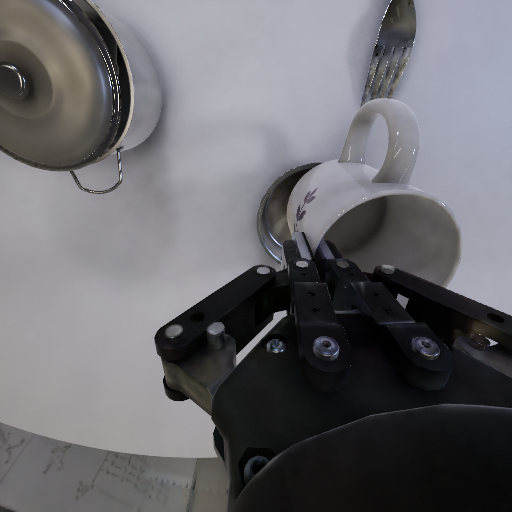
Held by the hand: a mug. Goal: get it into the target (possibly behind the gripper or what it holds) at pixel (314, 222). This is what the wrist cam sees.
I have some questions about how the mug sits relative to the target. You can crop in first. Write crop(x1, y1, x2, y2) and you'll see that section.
crop(230, 90, 490, 350)
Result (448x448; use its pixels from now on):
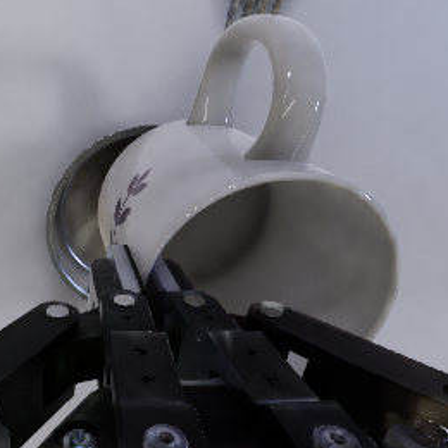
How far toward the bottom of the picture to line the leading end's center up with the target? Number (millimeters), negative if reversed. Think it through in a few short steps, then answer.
Leading end at (182, 207), target at (145, 228)
Gap along the axis ≈ 0.5 mm
Pushed straight in, it lands at (181, 207)
Its miss has a component of 21.2 px toward the top of the picture
Scale that way ≈ 1.96 px/mm
Offset = 21.2 / 1.96 = 10.8 mm
=> 10.8
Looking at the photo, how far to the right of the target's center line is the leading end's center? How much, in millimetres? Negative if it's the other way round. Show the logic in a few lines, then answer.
Leading end at (182, 207), target at (145, 228)
Gap along the axis ≈ 0.5 mm
Pushed straight in, it lands at (181, 207)
Its miss has a component of 34.3 px right
Scale that way ≈ 2.03 px/mm
Offset = 34.3 / 2.03 = 16.9 mm
=> 16.9
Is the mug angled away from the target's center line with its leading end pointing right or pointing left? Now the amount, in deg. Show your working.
Leading end at (182, 207)
50 mm back along its center line: (216, 246)
If it were straight, that would be at (216, 247)
The difference has a component of 0.0 px left
At about 2.54 px/mm, that's 0.0 / 2.54 = 0.0 mm
Its rear end leans asin(0.0 / 50) = 0° that way
=> 0°
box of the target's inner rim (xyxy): [51, 131, 240, 309]
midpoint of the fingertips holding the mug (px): (126, 270)
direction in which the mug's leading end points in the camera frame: [-0.01, -0.45, 0.89]
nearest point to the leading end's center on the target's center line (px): (145, 228)
